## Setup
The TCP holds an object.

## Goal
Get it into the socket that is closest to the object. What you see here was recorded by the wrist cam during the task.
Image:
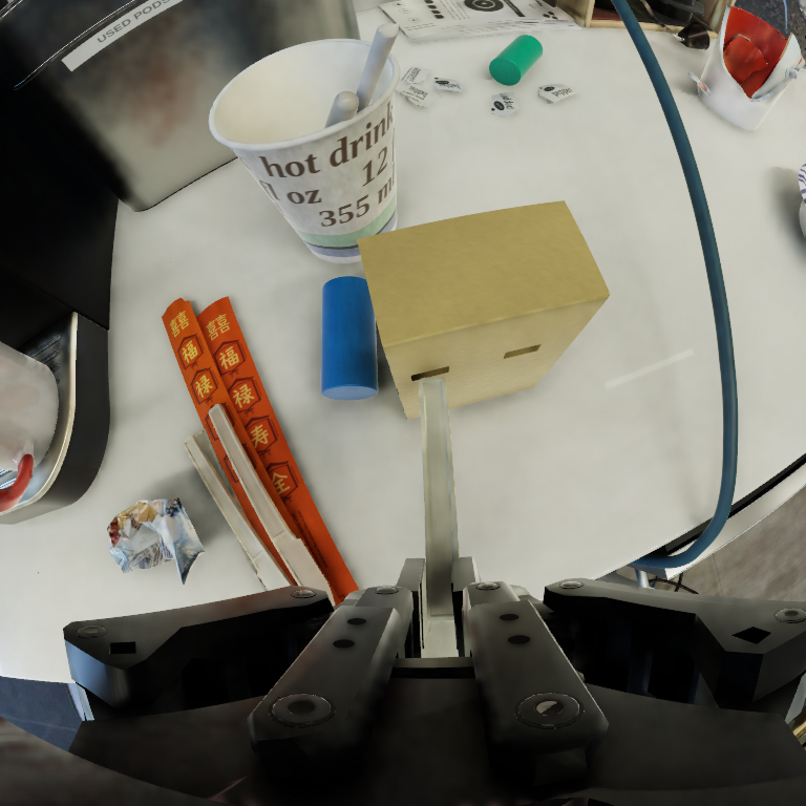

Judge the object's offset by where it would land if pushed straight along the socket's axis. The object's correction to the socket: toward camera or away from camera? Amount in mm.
Away from camera, 4.8 mm.

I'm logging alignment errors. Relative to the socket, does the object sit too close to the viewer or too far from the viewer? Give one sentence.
It sits too close to the viewer.

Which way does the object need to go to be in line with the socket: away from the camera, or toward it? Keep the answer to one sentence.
It needs to go away from the camera.

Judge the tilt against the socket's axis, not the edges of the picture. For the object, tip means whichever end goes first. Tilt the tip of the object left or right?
Left
